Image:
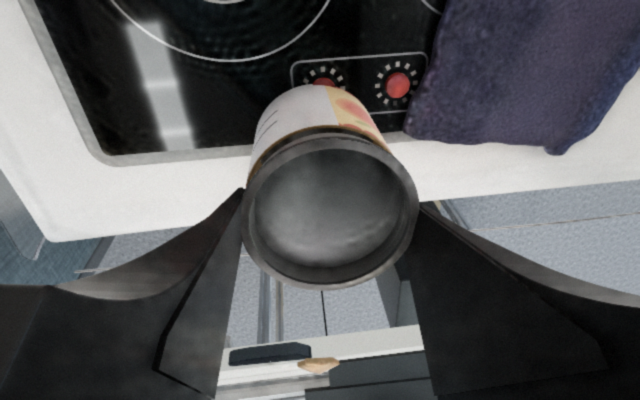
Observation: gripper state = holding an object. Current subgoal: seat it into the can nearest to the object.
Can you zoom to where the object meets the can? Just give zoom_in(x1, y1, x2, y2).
zoom_in(230, 40, 480, 290)
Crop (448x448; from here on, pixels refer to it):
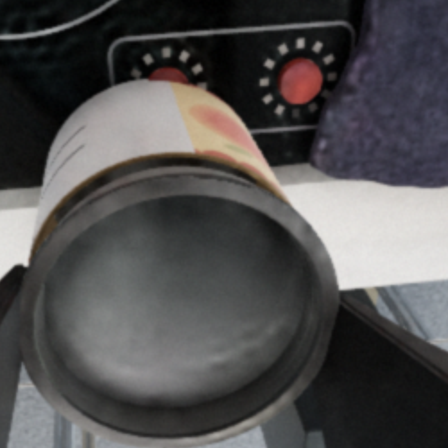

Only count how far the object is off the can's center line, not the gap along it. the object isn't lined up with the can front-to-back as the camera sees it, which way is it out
forward, toward the camera

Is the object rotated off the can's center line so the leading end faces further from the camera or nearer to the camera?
further

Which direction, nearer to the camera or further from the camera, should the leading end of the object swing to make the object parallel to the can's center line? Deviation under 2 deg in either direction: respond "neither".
nearer

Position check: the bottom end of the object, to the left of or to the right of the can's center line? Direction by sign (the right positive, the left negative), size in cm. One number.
0.03

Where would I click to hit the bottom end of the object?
(174, 298)

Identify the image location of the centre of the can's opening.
(170, 283)

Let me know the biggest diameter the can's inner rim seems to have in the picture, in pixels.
273 px

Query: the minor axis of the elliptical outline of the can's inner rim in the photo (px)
223 px

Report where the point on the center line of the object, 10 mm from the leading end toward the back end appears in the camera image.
(179, 323)

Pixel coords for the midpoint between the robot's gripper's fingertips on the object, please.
(167, 285)

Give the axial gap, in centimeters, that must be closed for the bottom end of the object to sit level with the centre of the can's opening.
0.71 cm

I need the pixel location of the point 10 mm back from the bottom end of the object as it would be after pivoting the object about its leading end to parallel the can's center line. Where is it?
(180, 327)

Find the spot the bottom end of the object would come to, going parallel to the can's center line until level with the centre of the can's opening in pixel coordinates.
(170, 280)

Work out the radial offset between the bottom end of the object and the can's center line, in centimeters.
0.09 cm
